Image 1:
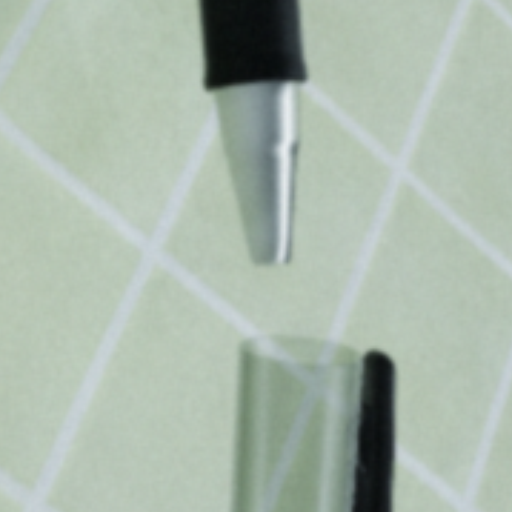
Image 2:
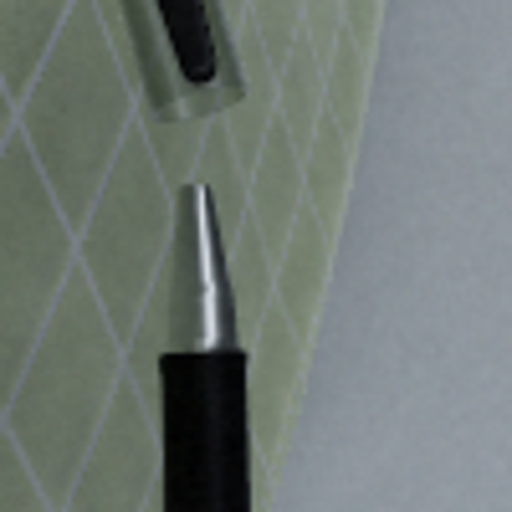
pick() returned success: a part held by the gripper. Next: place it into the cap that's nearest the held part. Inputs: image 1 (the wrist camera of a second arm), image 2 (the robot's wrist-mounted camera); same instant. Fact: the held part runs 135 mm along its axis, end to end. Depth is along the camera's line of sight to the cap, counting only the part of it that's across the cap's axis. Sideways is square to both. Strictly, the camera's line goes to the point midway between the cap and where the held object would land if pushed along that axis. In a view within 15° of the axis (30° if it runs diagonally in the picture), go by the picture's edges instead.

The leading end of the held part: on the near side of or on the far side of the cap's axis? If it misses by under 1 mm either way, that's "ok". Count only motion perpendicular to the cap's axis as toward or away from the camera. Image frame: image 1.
Far side
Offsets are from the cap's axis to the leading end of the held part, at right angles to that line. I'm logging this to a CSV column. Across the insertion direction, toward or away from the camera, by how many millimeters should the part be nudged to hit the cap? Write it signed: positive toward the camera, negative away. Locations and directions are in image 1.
1.5
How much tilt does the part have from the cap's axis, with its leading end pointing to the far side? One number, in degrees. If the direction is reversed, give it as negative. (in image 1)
-8
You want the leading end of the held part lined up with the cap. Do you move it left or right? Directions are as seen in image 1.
Right
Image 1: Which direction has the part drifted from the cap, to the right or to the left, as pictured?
It has drifted to the left.
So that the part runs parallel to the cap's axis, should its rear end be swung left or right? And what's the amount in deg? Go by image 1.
Right, 8 degrees
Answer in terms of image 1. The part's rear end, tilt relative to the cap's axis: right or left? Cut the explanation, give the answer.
Left
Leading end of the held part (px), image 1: (270, 264)
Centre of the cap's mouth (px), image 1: (299, 349)
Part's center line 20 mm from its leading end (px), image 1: (251, 33)
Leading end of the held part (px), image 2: (193, 186)
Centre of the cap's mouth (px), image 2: (200, 105)
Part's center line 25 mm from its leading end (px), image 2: (205, 457)
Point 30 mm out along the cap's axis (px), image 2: (279, 424)
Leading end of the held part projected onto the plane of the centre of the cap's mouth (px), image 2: (175, 116)
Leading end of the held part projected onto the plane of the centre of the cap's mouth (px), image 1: (266, 342)
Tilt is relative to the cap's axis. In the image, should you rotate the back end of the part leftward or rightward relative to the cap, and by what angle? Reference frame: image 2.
Rightward, 11°
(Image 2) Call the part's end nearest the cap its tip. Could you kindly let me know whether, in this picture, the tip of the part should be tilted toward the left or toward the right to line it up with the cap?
The tip should be tilted toward the left.
